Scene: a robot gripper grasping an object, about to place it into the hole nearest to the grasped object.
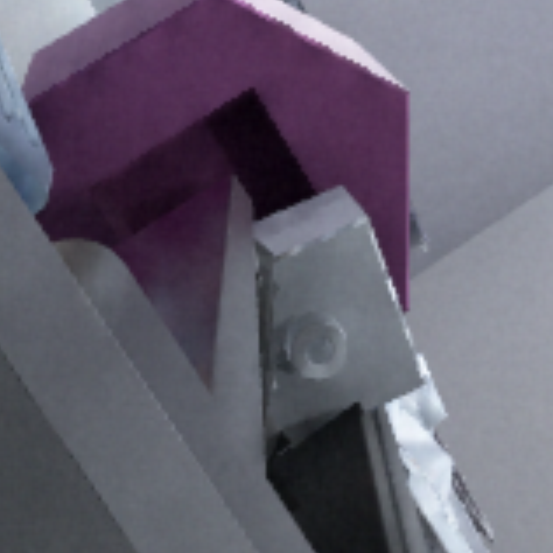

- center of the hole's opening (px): (218, 215)
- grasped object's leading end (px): (292, 295)
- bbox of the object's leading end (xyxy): [183, 184, 396, 408]
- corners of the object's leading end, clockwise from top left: (183, 251), (340, 184), (396, 336), (242, 408)
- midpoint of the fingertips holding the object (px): (227, 354)
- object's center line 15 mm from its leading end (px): (317, 347)
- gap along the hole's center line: 2.8 mm
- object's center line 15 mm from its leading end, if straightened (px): (314, 355)
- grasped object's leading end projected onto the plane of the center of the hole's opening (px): (288, 285)
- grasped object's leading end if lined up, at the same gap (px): (221, 223)
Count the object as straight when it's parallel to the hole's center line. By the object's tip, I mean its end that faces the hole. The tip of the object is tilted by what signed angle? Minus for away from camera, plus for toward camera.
-2°
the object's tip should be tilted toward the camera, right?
yes
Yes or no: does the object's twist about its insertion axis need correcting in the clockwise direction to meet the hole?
No
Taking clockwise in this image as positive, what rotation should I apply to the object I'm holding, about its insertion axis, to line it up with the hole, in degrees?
-10°
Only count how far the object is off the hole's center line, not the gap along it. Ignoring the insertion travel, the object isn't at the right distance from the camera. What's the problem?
It's too far from the camera.
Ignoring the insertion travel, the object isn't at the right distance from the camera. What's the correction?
Bring it closer to the camera.
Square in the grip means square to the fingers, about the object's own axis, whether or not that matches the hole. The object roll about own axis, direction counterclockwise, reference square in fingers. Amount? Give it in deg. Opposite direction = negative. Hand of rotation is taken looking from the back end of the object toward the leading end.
-12
